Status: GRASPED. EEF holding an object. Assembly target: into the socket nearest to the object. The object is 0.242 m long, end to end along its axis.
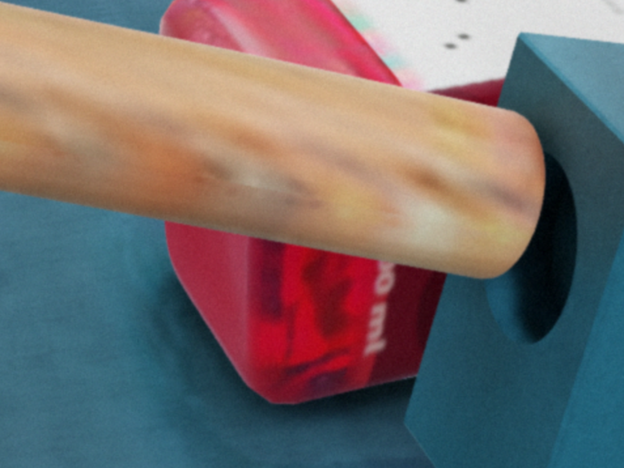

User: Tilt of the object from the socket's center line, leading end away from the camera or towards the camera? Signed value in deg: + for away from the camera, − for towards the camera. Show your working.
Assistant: If it were straight, the object would be seen about 62° from end-on
It's seen about 59° from end-on
Its back end leans 62 - 59 = 3° towards the camera, so its leading end points away from the camera
Answer: 3

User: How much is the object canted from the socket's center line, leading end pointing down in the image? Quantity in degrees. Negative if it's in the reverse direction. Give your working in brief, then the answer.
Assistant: Leading end at (502, 197)
50 mm back along its center line: (206, 137)
If it were straight, that would be at (194, 171)
The difference has a component of 34.4 px up in the image
At about 7.0 px/mm, that's 34.4 / 7.0 = 4.9 mm
Its back end leans asin(4.9 / 50) = 6° that way, so its leading end points down in the image
Answer: 6

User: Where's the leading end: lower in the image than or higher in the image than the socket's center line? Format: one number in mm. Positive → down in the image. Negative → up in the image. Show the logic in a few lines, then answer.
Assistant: Leading end at (502, 197), socket at (528, 247)
Gap along the axis ≈ 2.2 mm
Pushed straight in, it lands at (515, 198)
Its miss has a component of 48.3 px up in the image
Scale that way ≈ 6.62 px/mm
Offset = 48.3 / 6.62 = 7.3 mm
Answer: -7.3

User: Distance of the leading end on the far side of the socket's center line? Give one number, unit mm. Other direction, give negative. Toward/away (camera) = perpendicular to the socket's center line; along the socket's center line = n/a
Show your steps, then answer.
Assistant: Leading end at (502, 197), socket at (528, 247)
Gap along the axis ≈ 2.2 mm
Pushed straight in, it lands at (515, 198)
Its miss has a component of 17.1 px away from the camera
Scale that way ≈ 3.14 px/mm
Offset = 17.1 / 3.14 = 5.4 mm
Answer: 5.4

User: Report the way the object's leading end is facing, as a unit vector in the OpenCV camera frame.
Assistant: [0.85, 0.15, 0.50]

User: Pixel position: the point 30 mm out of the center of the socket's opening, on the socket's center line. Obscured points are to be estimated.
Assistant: (347, 234)

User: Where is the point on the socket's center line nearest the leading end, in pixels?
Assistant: (515, 246)
